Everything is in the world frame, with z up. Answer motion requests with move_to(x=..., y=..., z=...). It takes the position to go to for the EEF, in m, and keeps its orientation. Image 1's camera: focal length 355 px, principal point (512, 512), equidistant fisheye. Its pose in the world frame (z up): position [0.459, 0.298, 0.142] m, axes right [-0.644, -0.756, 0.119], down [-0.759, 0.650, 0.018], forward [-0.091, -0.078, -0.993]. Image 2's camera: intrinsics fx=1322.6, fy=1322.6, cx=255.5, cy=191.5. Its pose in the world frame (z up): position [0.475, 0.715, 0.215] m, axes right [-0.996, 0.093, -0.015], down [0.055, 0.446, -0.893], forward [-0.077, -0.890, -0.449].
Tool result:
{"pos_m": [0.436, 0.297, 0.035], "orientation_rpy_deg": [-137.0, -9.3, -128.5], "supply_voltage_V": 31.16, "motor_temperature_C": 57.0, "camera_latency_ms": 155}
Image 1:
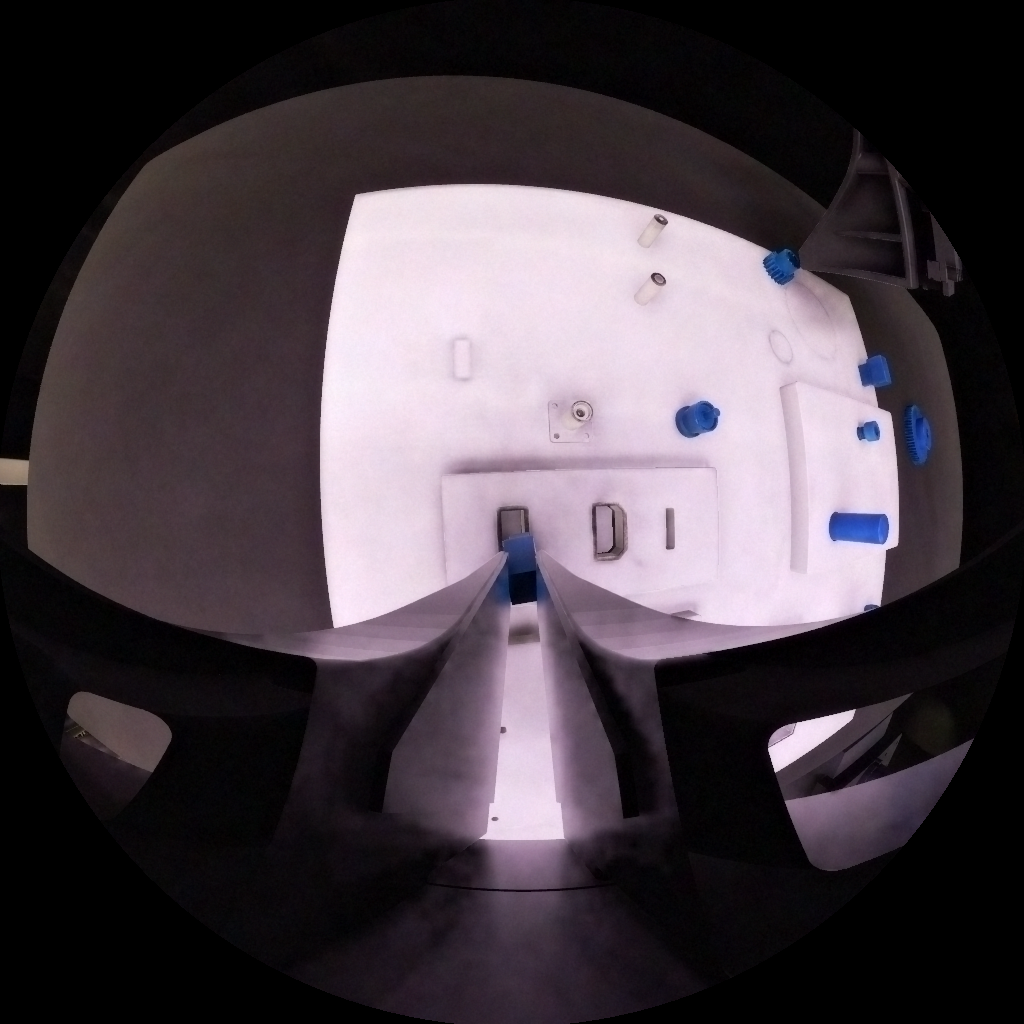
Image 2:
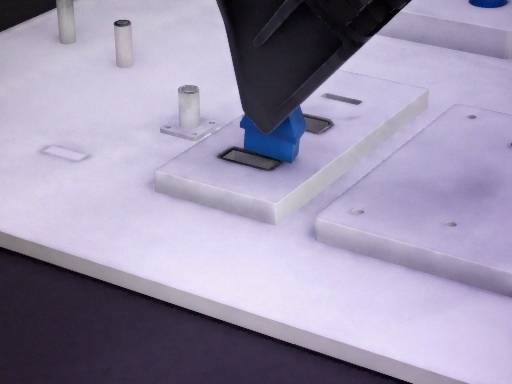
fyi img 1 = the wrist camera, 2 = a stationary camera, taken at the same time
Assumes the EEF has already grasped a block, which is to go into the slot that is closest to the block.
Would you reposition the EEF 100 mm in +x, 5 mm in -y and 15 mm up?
move_to(x=0.536, y=0.292, z=0.050)
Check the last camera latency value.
155 ms
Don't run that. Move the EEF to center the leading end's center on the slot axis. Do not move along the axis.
move_to(x=0.443, y=0.295, z=0.035)
